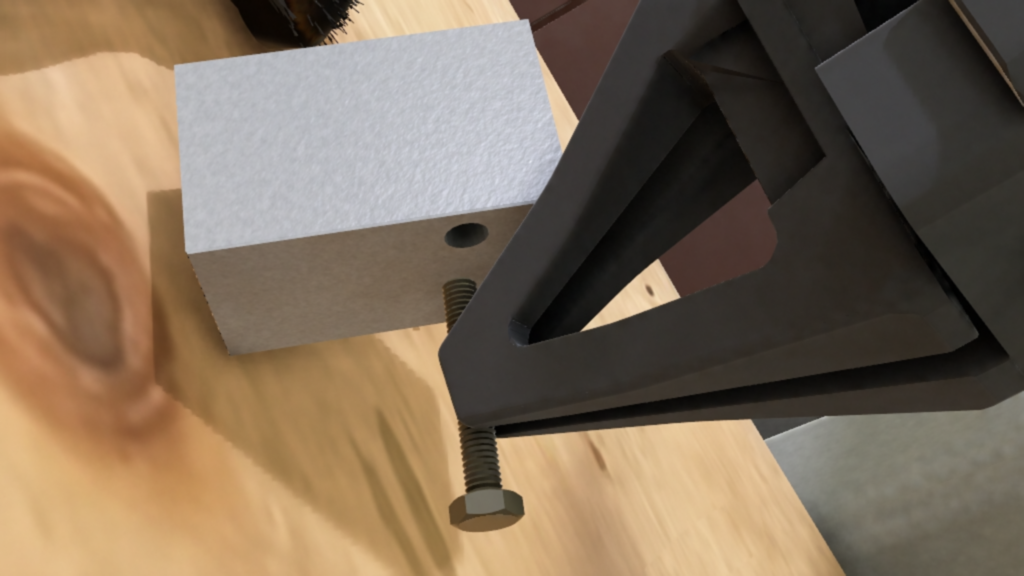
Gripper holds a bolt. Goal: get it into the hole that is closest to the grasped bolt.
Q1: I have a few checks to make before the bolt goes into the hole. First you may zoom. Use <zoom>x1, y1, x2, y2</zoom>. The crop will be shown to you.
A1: <zoom>330, 150, 520, 340</zoom>
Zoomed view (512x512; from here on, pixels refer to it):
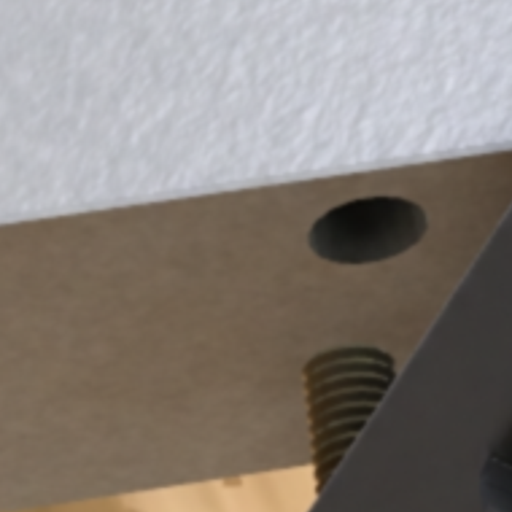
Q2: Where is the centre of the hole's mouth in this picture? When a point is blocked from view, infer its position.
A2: (368, 230)
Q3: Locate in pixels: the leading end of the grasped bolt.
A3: (347, 361)
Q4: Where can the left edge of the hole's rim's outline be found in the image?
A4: (307, 242)
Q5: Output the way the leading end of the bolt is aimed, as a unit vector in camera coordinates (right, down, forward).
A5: [-0.13, -0.89, 0.44]
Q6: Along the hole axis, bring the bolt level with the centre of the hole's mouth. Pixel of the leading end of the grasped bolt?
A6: (318, 206)
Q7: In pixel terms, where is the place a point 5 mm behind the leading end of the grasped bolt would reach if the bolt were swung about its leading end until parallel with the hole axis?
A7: (361, 431)
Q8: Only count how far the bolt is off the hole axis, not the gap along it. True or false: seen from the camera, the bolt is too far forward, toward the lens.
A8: True
